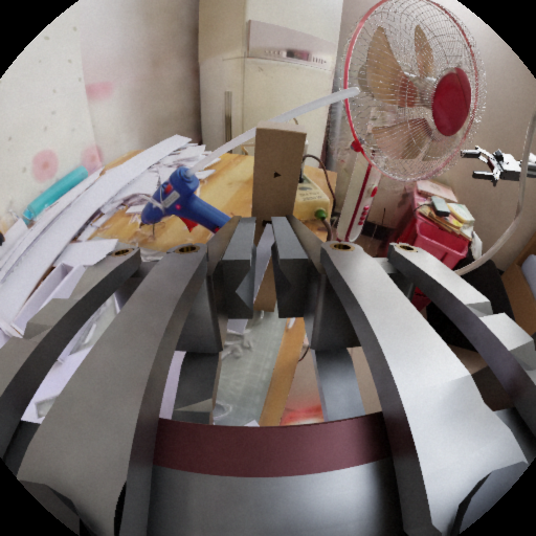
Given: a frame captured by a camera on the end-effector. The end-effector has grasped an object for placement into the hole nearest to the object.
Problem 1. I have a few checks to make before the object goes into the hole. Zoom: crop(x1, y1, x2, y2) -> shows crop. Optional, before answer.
crop(210, 180, 320, 290)
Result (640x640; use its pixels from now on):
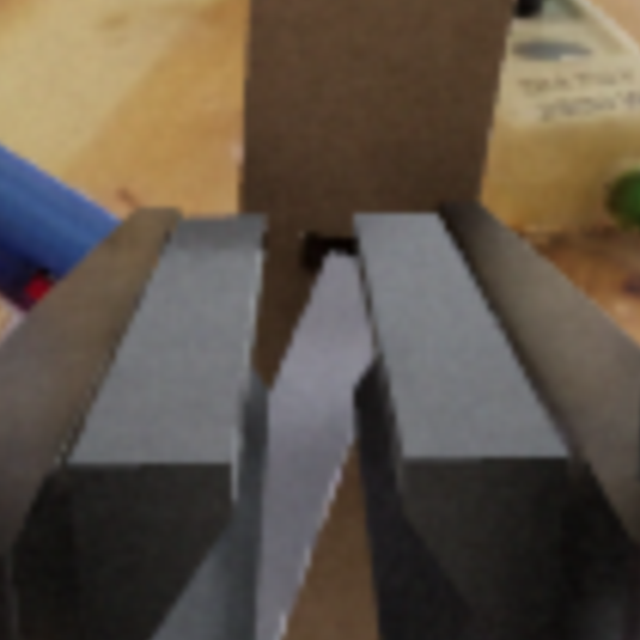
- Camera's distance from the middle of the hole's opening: 13.5 cm
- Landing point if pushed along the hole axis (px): (369, 260)
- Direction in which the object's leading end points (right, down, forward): [0.29, -0.80, 0.52]
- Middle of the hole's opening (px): (352, 257)
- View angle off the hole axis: 37.0°
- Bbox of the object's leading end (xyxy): [328, 250, 410, 288]
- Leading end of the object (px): (368, 269)
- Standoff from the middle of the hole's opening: 0.15 cm
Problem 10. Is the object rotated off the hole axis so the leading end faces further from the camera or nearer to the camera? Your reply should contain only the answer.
Nearer
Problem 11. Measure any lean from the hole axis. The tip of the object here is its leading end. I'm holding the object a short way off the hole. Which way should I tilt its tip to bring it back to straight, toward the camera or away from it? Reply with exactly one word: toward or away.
away
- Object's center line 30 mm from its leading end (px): (276, 506)
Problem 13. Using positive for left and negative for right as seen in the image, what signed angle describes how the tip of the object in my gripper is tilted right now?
-12.1°
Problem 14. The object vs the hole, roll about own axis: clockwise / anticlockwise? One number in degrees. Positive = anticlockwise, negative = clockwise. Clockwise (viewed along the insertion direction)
0.8
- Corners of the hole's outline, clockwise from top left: (302, 232), (406, 244), (400, 281), (299, 270)
